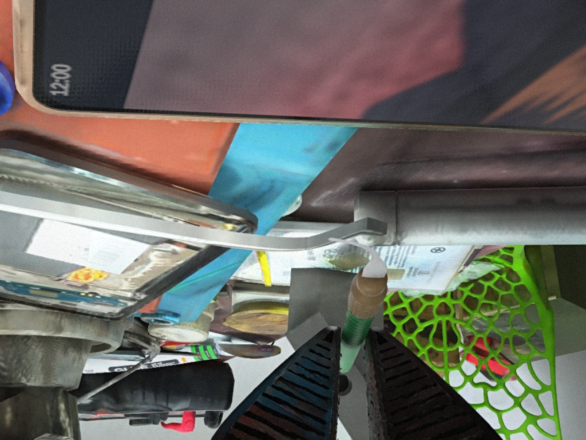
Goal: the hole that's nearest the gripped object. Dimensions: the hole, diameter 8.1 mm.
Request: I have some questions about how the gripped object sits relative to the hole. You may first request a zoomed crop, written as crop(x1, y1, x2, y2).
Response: crop(300, 310, 400, 410)
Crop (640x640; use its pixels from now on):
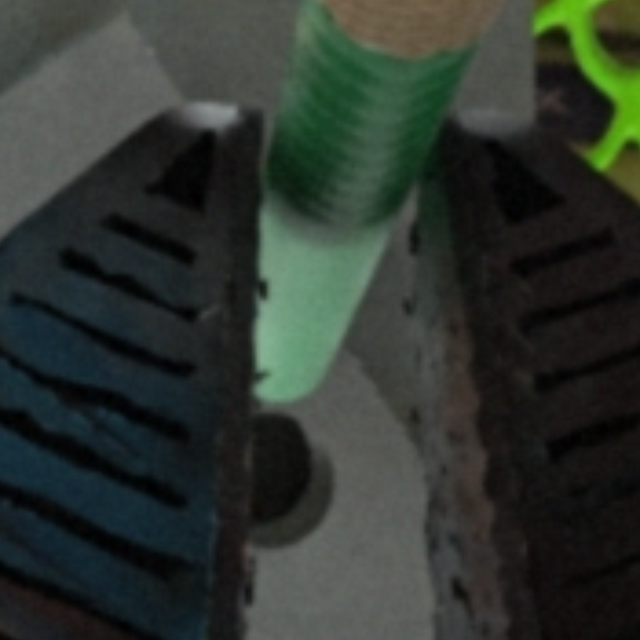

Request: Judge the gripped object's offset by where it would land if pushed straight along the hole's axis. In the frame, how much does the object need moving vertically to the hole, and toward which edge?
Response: 8.0 mm, toward the bottom edge

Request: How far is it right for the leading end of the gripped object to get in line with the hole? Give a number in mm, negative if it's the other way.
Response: -0.5

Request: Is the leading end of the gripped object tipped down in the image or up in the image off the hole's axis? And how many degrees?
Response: Down, 7°

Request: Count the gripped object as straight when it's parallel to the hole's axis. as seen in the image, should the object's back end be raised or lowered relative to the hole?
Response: it should be lowered.
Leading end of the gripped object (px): (278, 349)
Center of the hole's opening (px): (268, 480)
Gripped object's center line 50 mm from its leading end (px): (317, 228)
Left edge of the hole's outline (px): (202, 480)
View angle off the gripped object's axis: 7°
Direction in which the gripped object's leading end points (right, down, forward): [0.04, 0.35, 0.93]

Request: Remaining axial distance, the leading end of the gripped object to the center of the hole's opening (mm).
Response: Hard to tell when looking along the axis: probably 0 to 25 mm. A look from the side would settle it.
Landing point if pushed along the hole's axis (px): (274, 347)
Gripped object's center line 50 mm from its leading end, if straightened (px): (334, 367)
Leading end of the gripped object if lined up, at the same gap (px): (272, 484)
